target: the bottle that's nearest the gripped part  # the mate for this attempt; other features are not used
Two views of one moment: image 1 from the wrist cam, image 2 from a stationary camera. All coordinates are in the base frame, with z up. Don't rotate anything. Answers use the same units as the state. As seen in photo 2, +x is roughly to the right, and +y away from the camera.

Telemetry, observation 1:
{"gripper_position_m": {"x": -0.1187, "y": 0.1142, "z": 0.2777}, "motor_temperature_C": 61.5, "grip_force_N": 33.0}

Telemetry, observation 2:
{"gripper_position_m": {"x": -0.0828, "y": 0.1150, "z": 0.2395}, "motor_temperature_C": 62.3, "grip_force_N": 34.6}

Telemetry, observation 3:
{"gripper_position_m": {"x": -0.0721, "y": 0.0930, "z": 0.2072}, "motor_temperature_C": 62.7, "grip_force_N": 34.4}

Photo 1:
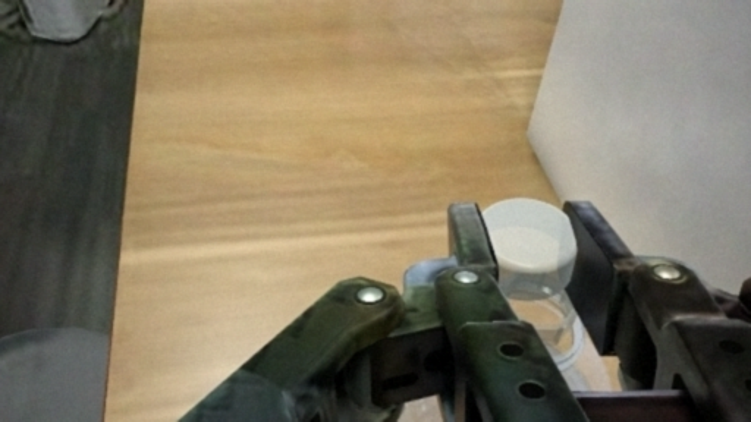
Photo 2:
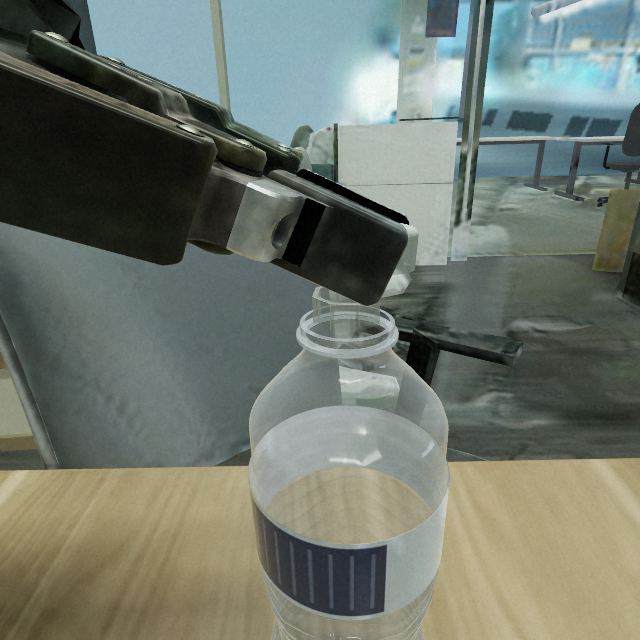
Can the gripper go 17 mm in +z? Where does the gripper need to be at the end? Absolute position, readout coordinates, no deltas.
{"x": -0.0721, "y": 0.0930, "z": 0.2242}
